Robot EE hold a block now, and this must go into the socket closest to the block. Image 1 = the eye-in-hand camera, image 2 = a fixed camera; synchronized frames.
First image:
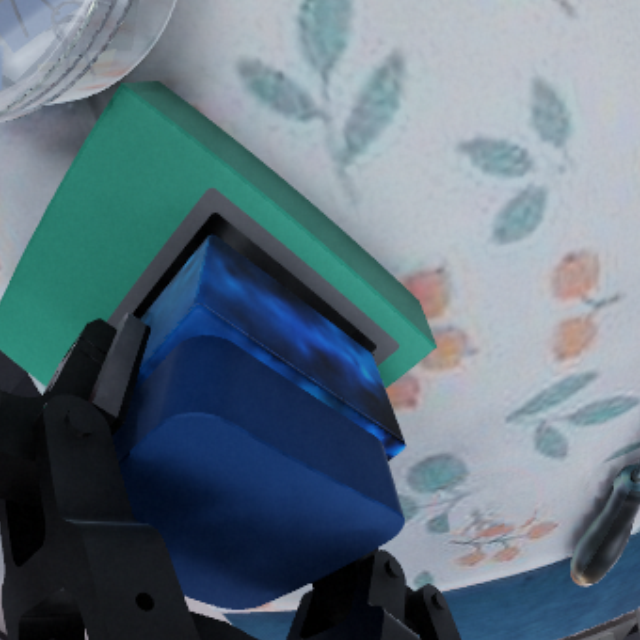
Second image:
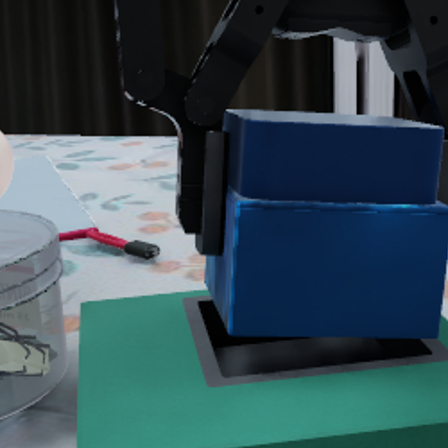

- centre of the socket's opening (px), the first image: [233, 349]
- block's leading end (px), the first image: [230, 369]
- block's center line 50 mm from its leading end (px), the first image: [224, 503]
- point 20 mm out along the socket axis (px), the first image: [221, 389]
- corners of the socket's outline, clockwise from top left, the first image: [214, 210], [378, 346], [247, 449], [105, 348]
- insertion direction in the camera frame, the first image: [0.19, -0.42, 0.89]
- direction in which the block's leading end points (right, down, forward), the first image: [0.04, -0.44, 0.90]
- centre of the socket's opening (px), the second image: [304, 325]
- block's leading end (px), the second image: [310, 307]
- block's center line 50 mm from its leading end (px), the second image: [323, 152]
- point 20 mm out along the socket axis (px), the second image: [302, 267]
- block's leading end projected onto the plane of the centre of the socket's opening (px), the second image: [311, 326]
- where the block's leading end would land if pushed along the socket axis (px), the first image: [234, 356]

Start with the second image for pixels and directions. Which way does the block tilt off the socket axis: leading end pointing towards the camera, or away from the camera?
towards

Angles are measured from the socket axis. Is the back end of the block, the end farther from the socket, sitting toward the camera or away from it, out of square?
Away from it

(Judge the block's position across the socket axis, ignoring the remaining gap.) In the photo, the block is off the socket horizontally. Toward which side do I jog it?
The left side

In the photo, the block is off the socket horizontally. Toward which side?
The right side

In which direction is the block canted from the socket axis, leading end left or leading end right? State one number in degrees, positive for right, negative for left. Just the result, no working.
-6

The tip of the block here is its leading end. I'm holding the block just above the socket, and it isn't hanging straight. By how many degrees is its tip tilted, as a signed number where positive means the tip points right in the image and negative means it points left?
-6°
